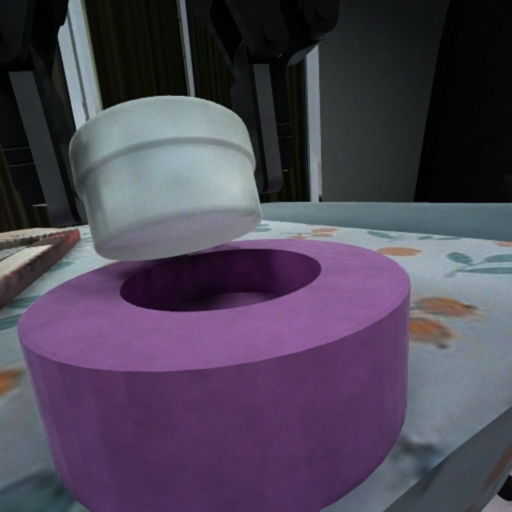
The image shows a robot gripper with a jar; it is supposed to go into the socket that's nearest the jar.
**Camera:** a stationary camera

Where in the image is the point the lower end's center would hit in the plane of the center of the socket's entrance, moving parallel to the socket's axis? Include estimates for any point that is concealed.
(189,269)
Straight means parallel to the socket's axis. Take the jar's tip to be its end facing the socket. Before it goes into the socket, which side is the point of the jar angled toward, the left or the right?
It's angled toward the right.
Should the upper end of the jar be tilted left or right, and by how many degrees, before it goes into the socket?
Right, 6 degrees
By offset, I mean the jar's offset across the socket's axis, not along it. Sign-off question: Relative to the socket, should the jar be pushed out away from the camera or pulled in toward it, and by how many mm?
In toward the camera, 6.8 mm
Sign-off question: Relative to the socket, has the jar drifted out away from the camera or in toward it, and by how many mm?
Out away from the camera, 6.8 mm
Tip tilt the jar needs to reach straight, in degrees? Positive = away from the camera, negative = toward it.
+20°
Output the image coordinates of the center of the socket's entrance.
(223,270)
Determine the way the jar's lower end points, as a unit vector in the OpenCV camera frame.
[0.25, 0.96, -0.10]
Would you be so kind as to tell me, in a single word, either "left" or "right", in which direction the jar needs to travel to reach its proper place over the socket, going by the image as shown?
right
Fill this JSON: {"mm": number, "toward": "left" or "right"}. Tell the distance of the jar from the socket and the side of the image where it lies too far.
{"mm": 10.0, "toward": "left"}
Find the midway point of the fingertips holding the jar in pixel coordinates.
(175,195)
